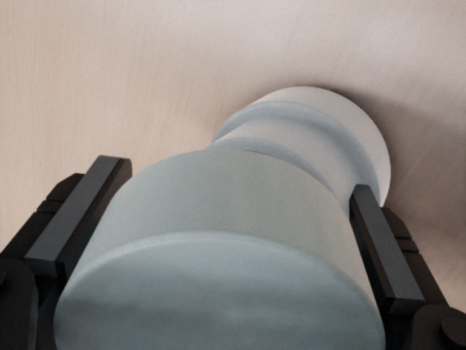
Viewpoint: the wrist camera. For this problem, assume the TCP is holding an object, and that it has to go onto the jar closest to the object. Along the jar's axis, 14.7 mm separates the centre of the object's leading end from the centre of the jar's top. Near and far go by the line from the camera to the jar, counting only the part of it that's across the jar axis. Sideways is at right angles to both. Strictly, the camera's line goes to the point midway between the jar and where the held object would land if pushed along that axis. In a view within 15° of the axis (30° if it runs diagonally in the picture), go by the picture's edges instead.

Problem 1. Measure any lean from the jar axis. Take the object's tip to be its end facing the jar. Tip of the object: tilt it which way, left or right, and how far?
24.9° to the right

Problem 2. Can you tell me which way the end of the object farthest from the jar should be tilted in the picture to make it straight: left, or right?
Left

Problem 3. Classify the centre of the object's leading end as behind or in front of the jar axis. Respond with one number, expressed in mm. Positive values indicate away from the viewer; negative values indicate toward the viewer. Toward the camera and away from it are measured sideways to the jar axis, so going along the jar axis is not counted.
+0.1

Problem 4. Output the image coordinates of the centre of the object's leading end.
(225, 259)

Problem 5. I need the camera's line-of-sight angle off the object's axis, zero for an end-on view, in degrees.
44.6°

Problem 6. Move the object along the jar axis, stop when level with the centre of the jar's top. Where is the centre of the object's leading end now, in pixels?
(255, 225)

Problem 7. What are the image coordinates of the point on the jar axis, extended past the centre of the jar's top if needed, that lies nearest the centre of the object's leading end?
(224, 258)
